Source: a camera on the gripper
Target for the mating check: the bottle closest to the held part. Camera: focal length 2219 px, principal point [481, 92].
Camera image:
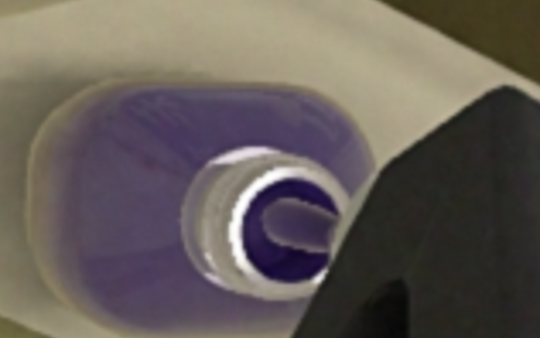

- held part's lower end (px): [277, 218]
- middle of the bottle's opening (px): [292, 230]
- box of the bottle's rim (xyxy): [242, 179, 340, 281]
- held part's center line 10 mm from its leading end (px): [328, 233]
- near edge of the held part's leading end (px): [257, 213]
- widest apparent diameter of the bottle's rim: 103 px
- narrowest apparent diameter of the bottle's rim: 98 px
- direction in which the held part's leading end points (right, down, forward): [-0.50, -0.07, 0.87]
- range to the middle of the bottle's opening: 19.5 cm
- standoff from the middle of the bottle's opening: 4.0 mm
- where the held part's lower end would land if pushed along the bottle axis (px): [264, 215]
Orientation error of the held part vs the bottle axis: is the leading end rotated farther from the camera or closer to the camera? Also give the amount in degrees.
9° closer
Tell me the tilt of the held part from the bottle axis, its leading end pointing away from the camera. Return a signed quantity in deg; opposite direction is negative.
-9
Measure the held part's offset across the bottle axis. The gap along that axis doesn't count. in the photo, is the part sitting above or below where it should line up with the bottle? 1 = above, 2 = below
1
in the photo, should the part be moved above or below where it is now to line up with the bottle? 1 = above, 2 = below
2
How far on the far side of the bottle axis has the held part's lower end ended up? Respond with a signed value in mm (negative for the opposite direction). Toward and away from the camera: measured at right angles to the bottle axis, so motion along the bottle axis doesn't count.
-2.8
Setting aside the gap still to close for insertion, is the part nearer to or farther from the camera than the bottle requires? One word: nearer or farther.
nearer
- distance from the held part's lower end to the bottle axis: 2.8 mm
